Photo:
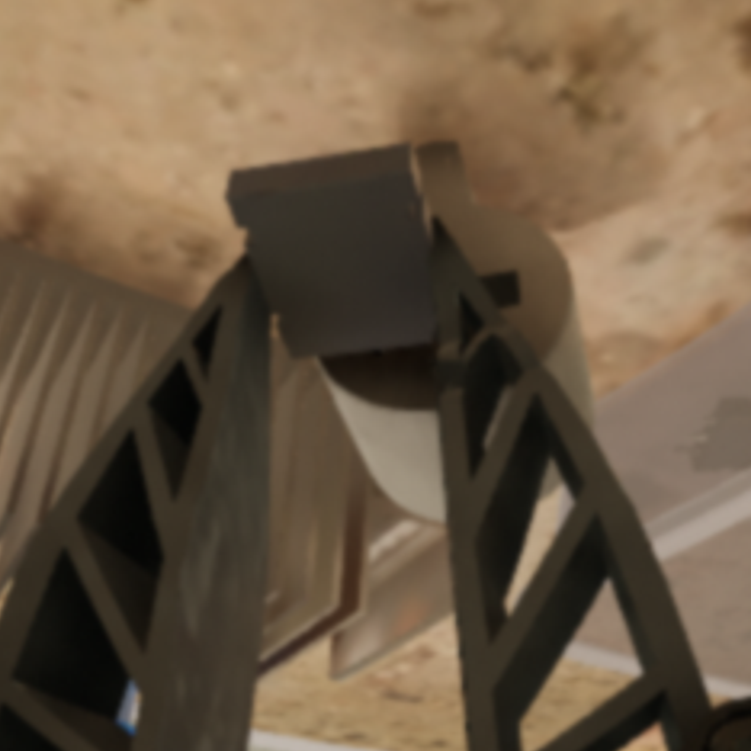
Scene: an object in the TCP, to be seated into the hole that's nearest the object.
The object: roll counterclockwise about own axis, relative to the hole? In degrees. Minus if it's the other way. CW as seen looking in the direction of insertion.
1
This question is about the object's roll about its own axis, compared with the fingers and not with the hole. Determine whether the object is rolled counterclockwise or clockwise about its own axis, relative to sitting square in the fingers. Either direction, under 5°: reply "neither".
neither
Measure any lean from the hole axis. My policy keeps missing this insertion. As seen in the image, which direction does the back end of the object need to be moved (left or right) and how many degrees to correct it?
Left, 3 degrees
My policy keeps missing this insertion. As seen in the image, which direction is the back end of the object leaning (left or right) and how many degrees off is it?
Right, 3 degrees
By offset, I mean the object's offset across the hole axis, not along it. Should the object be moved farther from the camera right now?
Yes
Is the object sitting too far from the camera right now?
No
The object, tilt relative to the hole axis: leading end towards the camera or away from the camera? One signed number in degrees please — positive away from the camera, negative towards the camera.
-5
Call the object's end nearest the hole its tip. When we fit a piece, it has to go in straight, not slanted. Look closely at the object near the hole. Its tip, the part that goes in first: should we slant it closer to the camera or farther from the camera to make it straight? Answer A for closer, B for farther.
B
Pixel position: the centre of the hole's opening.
(437, 300)
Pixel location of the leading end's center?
(376, 353)
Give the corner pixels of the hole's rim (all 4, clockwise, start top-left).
(359, 295), (517, 269), (520, 304), (357, 329)
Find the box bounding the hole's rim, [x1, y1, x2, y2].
[357, 269, 520, 329]
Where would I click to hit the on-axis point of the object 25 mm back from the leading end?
(325, 195)
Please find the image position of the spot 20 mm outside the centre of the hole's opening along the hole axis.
(400, 187)
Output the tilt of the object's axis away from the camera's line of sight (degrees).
44°
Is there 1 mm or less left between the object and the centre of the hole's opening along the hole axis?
Yes
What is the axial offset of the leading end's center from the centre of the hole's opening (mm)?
0.5 mm
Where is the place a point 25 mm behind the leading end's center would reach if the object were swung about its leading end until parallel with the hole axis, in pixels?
(317, 210)
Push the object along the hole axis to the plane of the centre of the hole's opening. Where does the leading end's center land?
(377, 355)
